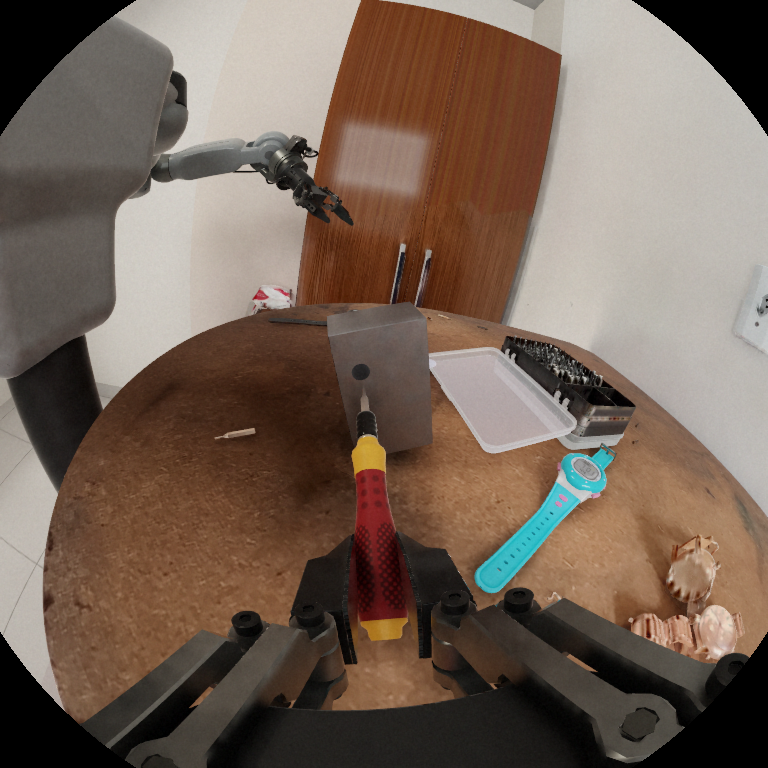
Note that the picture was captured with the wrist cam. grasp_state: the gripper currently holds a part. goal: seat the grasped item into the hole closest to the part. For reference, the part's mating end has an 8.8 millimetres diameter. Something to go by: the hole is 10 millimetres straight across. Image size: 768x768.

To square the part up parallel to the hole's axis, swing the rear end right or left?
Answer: Right
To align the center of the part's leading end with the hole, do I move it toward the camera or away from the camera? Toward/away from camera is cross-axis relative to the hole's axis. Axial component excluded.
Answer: Toward
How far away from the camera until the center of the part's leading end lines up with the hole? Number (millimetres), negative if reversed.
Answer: -9
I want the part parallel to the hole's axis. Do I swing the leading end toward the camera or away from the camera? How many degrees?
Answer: 14 degrees away
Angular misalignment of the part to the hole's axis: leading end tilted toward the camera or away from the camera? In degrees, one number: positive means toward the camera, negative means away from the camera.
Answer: 14
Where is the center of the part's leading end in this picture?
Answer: [363, 387]
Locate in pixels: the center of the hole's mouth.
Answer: [360, 372]
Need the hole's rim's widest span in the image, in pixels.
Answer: 19
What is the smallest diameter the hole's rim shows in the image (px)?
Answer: 16
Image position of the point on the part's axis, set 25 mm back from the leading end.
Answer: [366, 423]
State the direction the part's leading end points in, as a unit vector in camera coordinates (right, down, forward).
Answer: [-0.10, -0.70, 0.70]
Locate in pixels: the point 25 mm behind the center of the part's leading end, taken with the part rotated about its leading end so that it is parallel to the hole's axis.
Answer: [370, 413]
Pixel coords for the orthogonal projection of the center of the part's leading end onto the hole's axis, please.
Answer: [361, 373]
